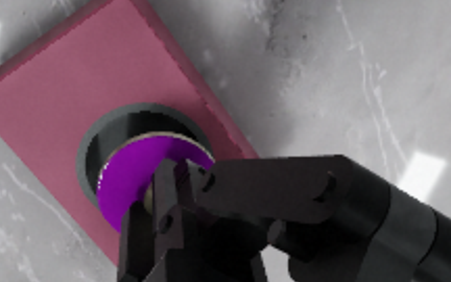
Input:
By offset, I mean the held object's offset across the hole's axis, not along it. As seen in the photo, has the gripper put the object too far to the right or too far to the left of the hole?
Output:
It has put it too far to the right.
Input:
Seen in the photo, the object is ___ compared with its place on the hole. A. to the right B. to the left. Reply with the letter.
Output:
A
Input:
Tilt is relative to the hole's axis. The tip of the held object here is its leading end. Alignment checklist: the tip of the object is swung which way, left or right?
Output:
left
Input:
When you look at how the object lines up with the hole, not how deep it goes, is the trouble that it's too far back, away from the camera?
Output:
Yes
